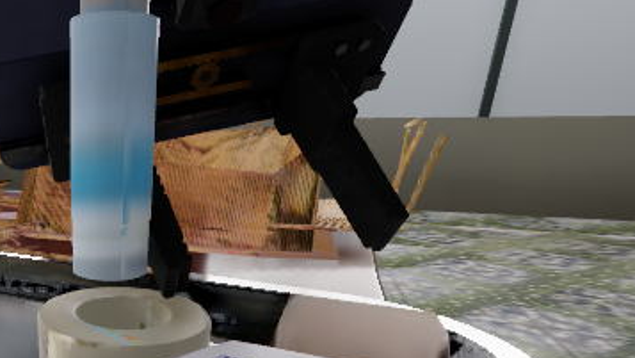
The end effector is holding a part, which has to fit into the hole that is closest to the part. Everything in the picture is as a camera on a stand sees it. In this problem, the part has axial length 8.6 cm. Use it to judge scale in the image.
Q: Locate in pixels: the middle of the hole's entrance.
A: x=123, y=312

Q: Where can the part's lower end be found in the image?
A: x=109, y=270

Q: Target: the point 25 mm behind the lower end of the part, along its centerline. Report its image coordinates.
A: x=111, y=180

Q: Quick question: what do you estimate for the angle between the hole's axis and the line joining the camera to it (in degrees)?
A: 69

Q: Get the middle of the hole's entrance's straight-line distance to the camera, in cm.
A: 14.4 cm

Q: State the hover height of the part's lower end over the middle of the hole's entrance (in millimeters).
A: 12

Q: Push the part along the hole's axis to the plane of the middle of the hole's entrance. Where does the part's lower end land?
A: x=109, y=308

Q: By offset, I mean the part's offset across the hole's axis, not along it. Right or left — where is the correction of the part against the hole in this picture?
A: Right

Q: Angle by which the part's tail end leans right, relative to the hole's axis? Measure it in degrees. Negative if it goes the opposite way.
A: 0

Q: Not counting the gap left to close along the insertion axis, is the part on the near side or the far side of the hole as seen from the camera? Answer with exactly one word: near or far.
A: far

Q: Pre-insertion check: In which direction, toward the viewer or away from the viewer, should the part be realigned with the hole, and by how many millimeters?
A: Toward the viewer, 3 mm

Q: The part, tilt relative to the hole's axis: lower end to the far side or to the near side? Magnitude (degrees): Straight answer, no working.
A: 0°
